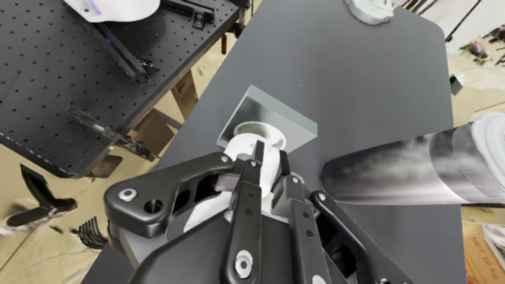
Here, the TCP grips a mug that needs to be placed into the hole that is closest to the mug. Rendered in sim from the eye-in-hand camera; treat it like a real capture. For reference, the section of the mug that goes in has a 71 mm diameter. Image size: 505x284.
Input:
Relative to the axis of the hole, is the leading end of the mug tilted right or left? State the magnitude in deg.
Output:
left, 2.0°
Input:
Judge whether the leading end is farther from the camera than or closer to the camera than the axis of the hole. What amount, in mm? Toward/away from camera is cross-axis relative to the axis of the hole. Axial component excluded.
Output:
Unclear from this view: somewhere between 4.0 mm farther and 16.0 mm farther. A closer look or another angle would help.
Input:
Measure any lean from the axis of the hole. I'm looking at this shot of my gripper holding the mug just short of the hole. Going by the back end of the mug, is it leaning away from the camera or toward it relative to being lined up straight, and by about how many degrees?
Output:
Toward the camera, 17.3°
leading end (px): [250, 151]
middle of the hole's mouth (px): [259, 139]
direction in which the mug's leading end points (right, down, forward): [0.15, -0.62, 0.77]
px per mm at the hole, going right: 0.7
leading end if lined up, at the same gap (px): [256, 147]
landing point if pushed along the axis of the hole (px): [252, 143]
